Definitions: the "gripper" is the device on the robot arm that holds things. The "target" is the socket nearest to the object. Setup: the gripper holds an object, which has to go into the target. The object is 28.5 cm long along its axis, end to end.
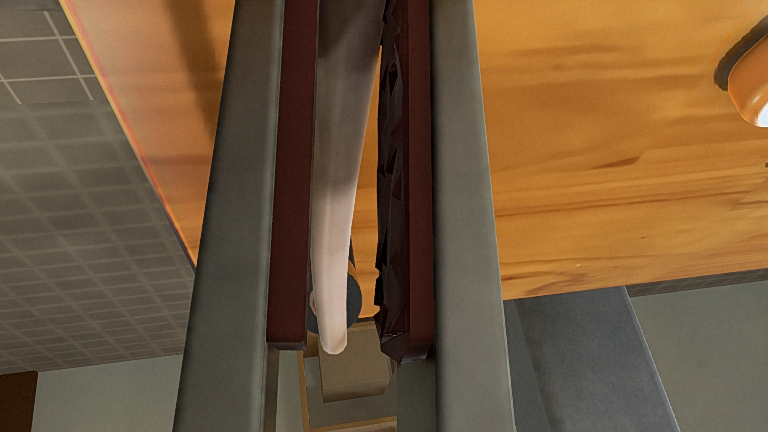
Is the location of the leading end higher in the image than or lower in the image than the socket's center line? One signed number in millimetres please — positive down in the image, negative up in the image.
9
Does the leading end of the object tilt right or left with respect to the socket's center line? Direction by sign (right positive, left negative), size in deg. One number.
1
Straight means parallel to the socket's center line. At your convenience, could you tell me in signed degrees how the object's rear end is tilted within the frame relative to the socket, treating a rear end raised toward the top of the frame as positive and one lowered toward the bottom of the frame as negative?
+29°
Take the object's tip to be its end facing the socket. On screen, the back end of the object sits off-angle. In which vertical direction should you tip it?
Down
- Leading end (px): (333,341)
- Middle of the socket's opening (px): (327,301)
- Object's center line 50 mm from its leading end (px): (330,290)
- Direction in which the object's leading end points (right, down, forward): [-0.06, 0.45, 0.89]
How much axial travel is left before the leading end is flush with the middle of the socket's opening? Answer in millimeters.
Unclear from nearly end-on: roughly 10 to 33 mm. A look from the side would help.
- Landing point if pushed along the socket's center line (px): (334,324)
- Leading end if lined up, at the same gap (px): (326,315)
